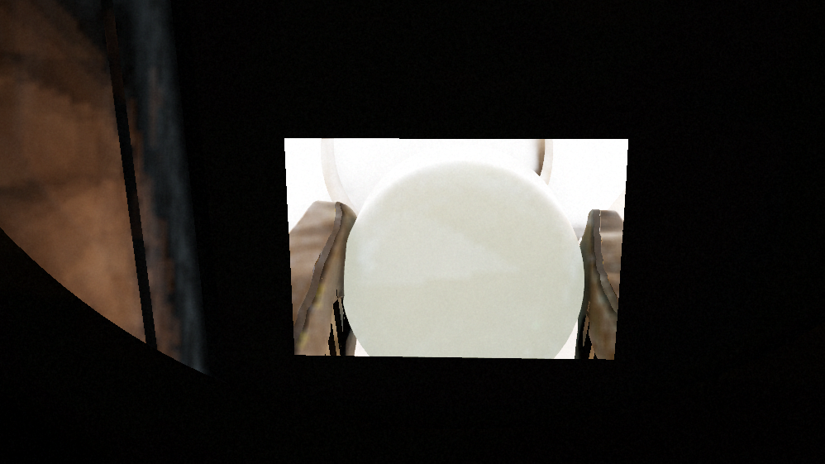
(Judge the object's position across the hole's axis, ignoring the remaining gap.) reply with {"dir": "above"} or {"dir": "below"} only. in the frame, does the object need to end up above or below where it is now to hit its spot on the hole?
{"dir": "above"}
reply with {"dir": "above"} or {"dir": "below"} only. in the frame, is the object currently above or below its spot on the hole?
{"dir": "below"}
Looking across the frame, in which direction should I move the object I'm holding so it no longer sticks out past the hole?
To the left.
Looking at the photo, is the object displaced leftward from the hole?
No
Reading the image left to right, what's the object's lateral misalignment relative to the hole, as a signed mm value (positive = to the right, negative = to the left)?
+4 mm
